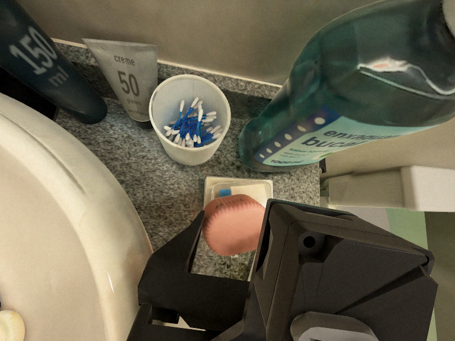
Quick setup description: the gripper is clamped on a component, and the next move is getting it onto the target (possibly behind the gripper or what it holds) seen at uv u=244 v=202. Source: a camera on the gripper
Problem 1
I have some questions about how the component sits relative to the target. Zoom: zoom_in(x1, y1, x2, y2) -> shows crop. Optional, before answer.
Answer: zoom_in(130, 130, 300, 300)
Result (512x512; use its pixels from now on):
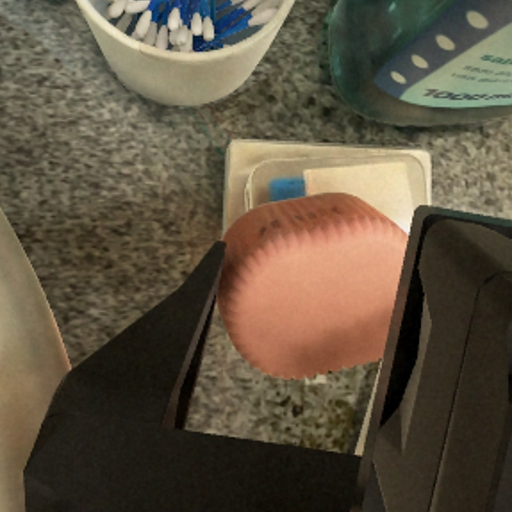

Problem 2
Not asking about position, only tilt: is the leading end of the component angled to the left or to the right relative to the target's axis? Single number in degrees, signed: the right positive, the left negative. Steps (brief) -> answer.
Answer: Leading end at [304, 263]
30 mm back along its center line: [327, 287]
If it were straight, that would be at [325, 272]
The difference has a component of 2.1 px to the right
At about 3.11 px/mm, that's 2.1 / 3.11 = 0.7 mm
Its back end leans asin(0.7 / 30) = 1° that way, so its leading end points to the left
So: -1

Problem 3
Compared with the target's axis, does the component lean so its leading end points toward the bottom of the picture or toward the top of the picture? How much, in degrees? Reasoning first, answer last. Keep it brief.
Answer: Leading end at [304, 263]
30 mm back along its center line: [327, 287]
If it were straight, that would be at [325, 272]
The difference has a component of 15.9 px toward the bottom of the picture
At about 3.33 px/mm, that's 15.9 / 3.33 = 4.8 mm
Its back end leans asin(4.8 / 30) = 9° that way, so its leading end points toward the top of the picture
So: 9 degrees up

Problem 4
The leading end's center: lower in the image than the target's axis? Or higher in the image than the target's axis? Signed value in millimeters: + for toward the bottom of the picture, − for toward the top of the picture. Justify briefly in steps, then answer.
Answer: Leading end at [304, 263], target at [345, 216]
Gap along the axis ≈ 25.0 mm
Pushed straight on, it lands at [290, 257]
Its miss has a component of 40.6 px toward the bottom of the picture
Scale that way ≈ 2.46 px/mm
Offset = 40.6 / 2.46 = 16.5 mm
So: +16.5

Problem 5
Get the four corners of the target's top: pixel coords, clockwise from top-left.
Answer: [252, 158], [425, 153], [435, 272], [256, 286]

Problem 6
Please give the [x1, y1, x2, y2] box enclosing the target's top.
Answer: [252, 153, 435, 286]

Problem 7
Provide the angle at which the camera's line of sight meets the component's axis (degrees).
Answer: 20

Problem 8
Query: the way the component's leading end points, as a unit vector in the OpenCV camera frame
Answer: [-0.22, 0.00, 0.98]

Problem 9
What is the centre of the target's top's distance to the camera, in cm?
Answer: 23.5 cm

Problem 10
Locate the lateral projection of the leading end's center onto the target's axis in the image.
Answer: [364, 217]
